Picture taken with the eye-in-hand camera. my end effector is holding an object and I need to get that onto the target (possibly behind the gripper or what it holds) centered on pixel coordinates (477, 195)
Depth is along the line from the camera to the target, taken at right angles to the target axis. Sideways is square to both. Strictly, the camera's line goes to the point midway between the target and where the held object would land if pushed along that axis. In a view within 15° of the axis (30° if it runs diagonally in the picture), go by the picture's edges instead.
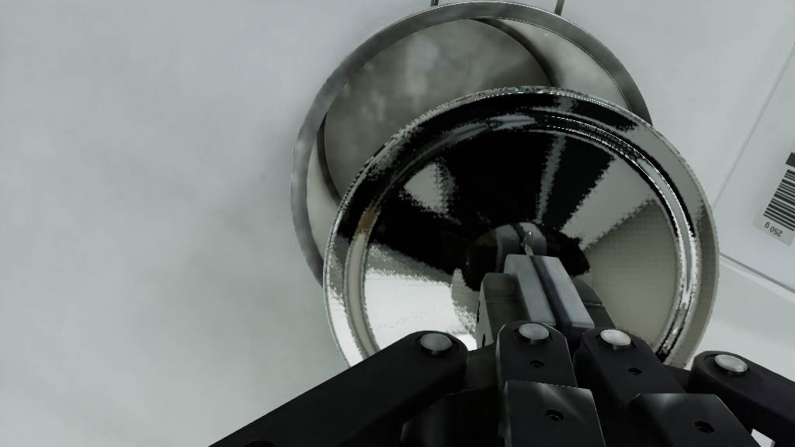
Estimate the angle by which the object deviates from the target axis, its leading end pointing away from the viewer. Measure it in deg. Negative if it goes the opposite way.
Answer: +4
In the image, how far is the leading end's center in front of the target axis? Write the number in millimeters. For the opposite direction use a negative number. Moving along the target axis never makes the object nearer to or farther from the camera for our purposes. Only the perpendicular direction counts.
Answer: -23.2
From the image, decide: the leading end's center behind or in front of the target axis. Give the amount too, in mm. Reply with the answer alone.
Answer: 23.2 mm behind
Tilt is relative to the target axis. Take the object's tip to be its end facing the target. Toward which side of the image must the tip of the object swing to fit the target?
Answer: Left
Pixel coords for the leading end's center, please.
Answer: [519, 284]
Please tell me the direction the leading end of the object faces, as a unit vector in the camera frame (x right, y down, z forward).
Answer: [0.01, -0.29, 0.96]
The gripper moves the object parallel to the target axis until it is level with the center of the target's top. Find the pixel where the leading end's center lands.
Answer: [510, 268]
